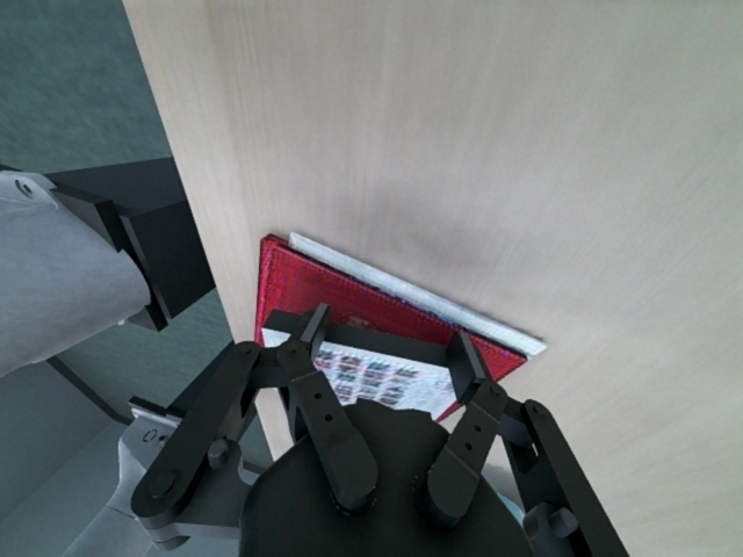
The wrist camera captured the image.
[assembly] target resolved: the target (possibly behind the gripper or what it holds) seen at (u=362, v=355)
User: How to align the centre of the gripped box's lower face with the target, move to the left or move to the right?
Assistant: Left

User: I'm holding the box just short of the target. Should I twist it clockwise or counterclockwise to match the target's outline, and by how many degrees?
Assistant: Clockwise, 9 degrees.

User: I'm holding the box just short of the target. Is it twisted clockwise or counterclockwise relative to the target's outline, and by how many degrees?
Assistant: Counterclockwise, 9 degrees.

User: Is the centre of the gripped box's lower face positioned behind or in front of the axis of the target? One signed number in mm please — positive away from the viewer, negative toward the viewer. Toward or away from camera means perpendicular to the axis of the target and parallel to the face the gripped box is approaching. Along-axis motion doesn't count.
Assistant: -17

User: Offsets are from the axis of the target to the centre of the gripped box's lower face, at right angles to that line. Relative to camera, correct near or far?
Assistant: Far

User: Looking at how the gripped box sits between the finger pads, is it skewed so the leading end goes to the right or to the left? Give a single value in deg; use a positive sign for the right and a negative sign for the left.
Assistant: 0

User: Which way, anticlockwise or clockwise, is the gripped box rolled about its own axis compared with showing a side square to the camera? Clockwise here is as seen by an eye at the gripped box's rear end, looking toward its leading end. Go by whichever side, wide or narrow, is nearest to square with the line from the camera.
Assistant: Clockwise

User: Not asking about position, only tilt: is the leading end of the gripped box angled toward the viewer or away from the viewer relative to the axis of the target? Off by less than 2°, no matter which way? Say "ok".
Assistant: Toward

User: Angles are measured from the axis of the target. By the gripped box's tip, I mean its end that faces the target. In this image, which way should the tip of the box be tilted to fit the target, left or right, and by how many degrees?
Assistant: Right, 8 degrees

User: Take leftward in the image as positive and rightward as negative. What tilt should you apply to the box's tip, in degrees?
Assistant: -8°
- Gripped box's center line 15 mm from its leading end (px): (361, 382)
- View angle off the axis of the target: 54°
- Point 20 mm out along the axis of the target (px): (356, 373)
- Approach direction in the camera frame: [0.25, -0.54, 0.81]
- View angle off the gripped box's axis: 62°
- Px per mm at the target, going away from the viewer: 0.7
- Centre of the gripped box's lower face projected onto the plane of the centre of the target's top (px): (370, 345)
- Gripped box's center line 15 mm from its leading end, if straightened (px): (359, 380)
